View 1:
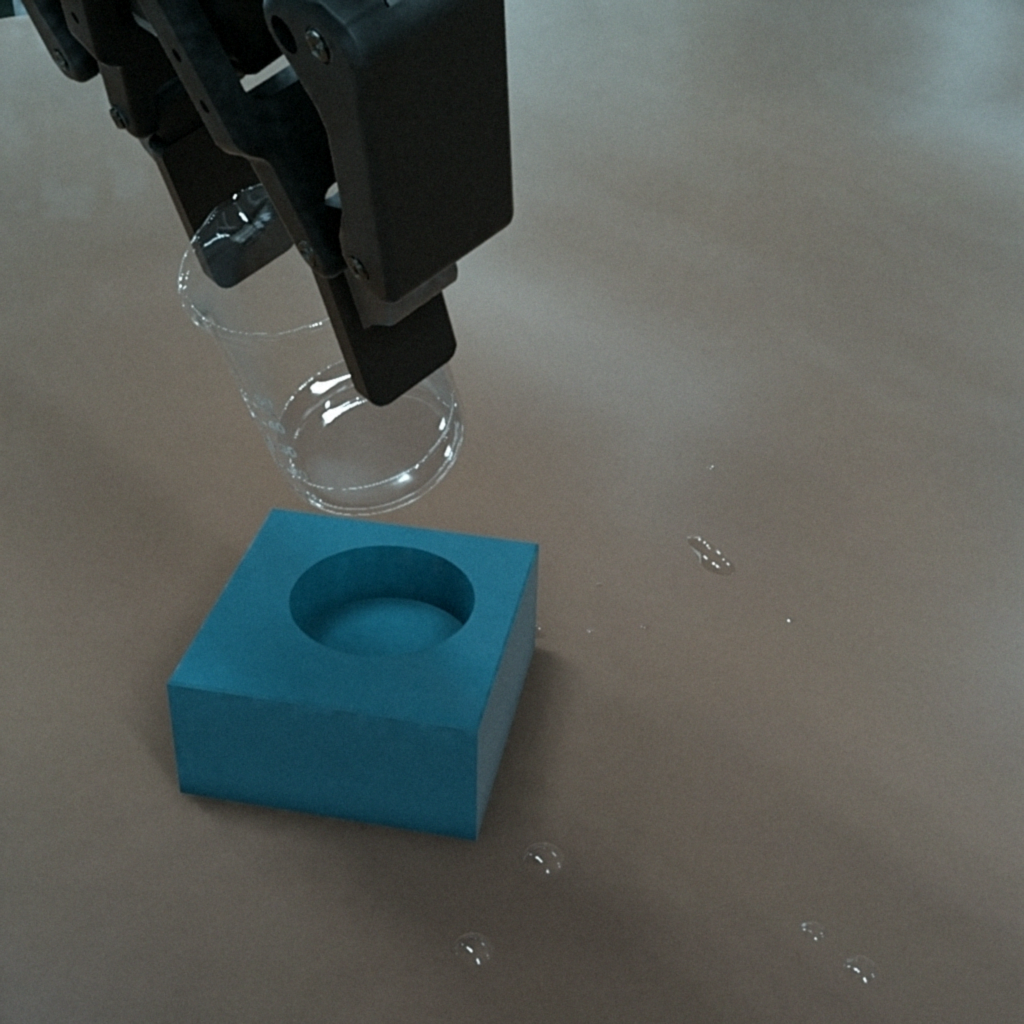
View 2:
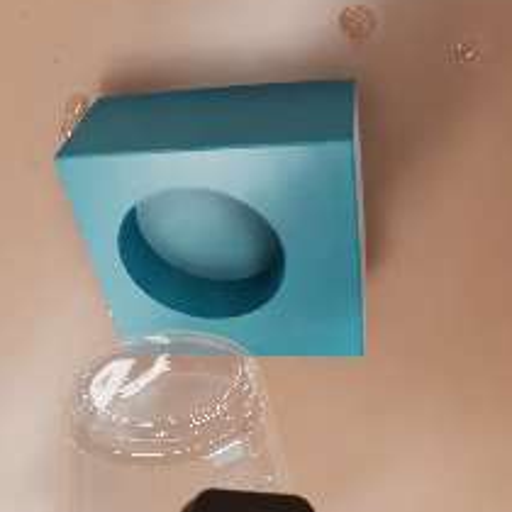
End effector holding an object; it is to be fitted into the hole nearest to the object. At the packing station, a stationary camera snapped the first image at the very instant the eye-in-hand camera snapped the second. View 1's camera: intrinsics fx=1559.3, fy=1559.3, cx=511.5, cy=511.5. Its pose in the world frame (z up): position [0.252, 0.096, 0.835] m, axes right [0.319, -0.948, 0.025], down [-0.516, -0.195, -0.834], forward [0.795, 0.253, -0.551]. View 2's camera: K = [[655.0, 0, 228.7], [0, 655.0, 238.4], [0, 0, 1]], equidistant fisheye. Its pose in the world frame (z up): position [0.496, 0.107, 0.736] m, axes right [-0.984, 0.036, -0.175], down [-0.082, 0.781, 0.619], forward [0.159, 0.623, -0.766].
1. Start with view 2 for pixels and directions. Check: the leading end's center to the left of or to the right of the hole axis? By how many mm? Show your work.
Leading end at (160, 380), hole at (200, 258)
Gap along the axis ≈ 41.3 mm
Pushed straight in, it lands at (200, 258)
Its miss has a component of 0.1 px to the right
Scale that way ≈ 3.85 px/mm
Offset = 0.1 / 3.85 = 0.0 mm
So: 0.0 mm
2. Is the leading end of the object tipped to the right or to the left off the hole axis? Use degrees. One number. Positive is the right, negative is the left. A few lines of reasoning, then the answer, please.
Leading end at (160, 380)
20 mm back along its center line: (173, 464)
If it were straight, that would be at (136, 457)
The difference has a component of 37.4 px to the right
At about 5.06 px/mm, that's 37.4 / 5.06 = 7.4 mm
Its back end leans asin(7.4 / 20) = 22° that way, so its leading end points to the left
So: -22
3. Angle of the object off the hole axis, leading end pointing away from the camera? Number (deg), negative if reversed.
-1
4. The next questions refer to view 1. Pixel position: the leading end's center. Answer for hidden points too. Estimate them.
(378, 451)
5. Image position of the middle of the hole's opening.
(382, 598)
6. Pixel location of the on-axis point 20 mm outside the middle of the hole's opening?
(380, 529)
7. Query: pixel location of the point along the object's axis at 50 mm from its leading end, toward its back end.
(309, 289)
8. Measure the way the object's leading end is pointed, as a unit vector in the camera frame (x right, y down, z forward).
[0.21, 0.62, 0.75]
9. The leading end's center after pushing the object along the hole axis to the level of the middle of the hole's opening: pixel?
(382, 598)
